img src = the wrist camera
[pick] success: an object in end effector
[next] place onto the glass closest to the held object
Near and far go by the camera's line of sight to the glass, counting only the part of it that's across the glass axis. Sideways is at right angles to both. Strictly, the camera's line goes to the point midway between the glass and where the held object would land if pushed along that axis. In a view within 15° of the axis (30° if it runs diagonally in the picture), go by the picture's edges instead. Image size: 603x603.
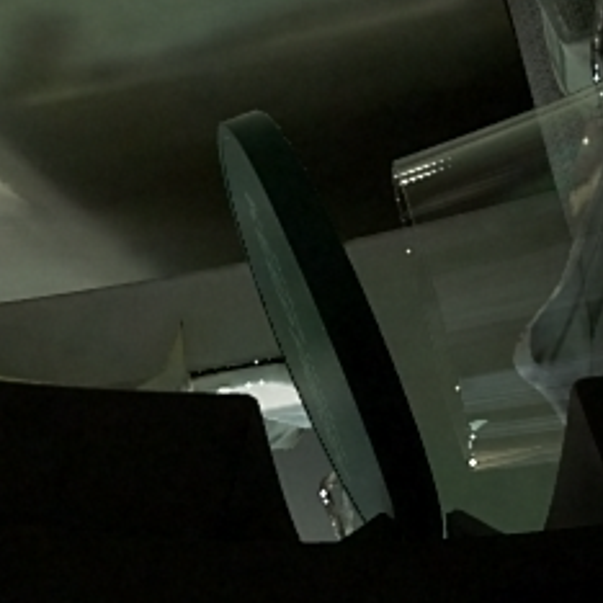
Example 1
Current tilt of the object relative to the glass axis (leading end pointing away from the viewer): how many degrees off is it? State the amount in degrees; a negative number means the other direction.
10.9
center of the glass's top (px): (429, 317)
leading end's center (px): (335, 336)
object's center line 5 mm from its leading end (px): (310, 345)
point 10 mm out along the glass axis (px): (383, 328)
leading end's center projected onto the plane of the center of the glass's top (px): (436, 313)
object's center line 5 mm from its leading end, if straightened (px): (308, 341)
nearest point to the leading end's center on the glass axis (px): (343, 337)
